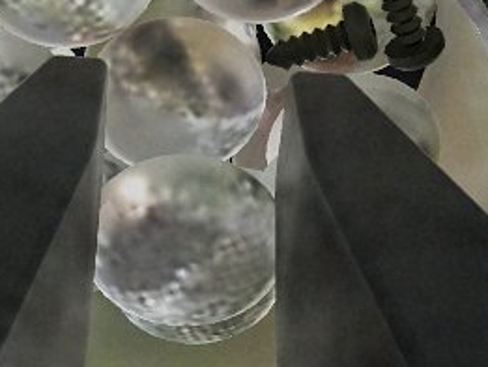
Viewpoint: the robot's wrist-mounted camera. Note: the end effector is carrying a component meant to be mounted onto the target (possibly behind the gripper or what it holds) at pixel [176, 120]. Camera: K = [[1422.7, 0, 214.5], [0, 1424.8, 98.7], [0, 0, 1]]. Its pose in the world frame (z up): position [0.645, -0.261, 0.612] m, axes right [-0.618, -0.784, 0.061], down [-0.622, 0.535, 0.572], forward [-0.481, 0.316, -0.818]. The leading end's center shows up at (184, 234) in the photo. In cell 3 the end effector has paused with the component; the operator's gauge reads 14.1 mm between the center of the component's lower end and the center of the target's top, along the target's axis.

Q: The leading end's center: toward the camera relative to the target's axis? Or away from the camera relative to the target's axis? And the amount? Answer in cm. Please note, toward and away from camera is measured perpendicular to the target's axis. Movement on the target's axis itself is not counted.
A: Away, 0.05 cm
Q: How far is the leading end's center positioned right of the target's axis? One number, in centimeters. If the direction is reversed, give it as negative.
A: 0.01
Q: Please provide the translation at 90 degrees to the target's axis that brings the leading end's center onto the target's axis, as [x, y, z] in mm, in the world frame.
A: [0.4, -0.2, 0.0]
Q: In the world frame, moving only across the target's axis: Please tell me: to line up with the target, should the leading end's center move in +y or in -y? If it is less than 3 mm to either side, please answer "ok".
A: ok
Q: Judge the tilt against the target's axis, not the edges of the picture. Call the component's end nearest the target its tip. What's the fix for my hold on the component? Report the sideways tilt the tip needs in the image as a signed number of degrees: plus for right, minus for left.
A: -3°
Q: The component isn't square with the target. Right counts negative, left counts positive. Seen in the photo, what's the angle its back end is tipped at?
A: 3°
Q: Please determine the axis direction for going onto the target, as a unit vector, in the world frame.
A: [0.00, 0.00, -1.00]
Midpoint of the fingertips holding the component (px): (182, 126)
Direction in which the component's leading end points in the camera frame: [-0.01, -0.56, 0.83]
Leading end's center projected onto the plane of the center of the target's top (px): (177, 125)
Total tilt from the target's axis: 3°
